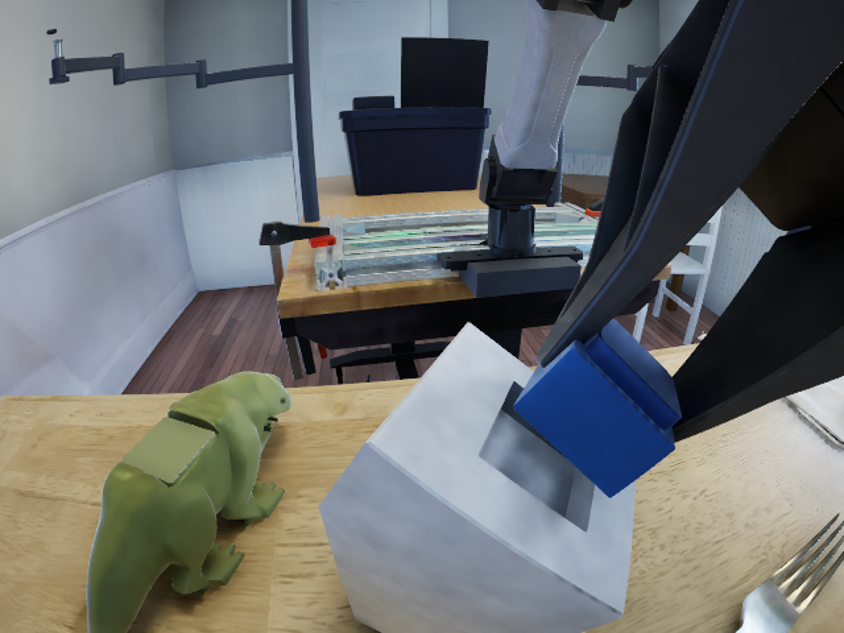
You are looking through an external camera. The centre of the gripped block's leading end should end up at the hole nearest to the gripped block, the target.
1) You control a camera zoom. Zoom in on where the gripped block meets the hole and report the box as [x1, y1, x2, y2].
[400, 330, 670, 600]
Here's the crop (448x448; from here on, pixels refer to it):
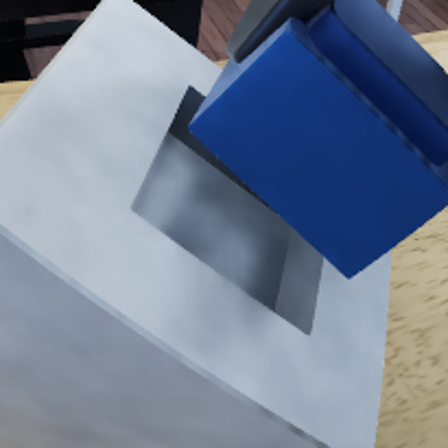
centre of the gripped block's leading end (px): [287, 154]
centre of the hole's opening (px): [246, 201]
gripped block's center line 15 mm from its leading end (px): [358, 91]
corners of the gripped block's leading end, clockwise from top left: [233, 50], [360, 172], [348, 281], [185, 128]
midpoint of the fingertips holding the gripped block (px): [321, 133]
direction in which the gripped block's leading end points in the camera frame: [-0.54, 0.71, 0.46]
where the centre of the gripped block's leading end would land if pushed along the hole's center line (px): [256, 182]
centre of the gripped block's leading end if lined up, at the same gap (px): [279, 174]

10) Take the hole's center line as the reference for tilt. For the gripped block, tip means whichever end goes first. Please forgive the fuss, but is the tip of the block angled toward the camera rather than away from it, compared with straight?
Yes

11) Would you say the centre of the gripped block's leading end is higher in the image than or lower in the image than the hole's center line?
higher

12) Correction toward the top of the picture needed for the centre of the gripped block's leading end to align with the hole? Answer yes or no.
no

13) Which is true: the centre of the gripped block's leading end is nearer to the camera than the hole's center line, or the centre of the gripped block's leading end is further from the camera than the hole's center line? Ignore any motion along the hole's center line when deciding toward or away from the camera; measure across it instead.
further

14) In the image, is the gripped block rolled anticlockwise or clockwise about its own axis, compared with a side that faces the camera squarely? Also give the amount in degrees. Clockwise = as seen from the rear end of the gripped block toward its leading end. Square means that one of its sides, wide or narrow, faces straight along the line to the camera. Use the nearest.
15.0° anticlockwise

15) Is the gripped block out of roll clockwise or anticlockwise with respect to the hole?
clockwise

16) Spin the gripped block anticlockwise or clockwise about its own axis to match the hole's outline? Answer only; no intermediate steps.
anticlockwise
